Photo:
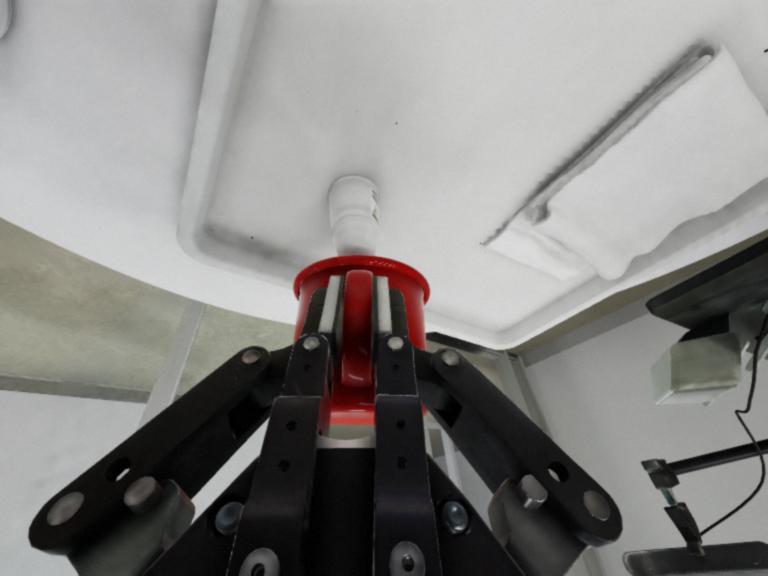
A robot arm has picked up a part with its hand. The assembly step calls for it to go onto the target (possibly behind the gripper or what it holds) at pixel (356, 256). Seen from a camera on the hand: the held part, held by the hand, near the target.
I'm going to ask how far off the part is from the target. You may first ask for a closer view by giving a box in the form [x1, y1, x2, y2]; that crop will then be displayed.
[200, 190, 450, 440]
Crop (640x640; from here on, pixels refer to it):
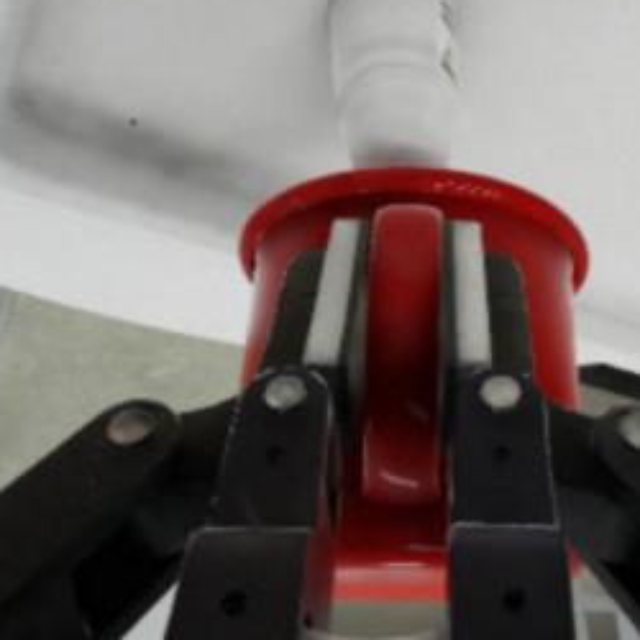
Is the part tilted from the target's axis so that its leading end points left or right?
right
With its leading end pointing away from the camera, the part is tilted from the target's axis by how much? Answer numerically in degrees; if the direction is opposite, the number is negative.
-9.6
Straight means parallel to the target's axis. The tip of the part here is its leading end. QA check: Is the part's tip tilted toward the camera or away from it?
The tip is tilted 9.6° toward the camera.
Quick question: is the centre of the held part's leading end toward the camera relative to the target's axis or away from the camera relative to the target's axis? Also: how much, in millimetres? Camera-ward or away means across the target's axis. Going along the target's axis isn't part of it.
7 mm away
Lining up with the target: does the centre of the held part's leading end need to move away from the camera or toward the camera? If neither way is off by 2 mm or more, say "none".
toward
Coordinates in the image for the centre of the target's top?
[400, 170]
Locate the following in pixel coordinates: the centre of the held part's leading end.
[415, 259]
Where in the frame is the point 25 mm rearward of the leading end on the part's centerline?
[412, 346]
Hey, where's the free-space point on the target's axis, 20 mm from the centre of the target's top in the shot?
[402, 224]
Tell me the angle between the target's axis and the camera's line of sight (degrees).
45.3
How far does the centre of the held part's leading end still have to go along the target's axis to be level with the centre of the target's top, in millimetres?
26 mm
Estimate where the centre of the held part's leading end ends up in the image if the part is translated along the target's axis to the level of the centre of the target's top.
[412, 188]
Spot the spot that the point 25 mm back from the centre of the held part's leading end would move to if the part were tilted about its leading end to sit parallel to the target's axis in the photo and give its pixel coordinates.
[419, 338]
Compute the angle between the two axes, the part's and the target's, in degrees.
10.4
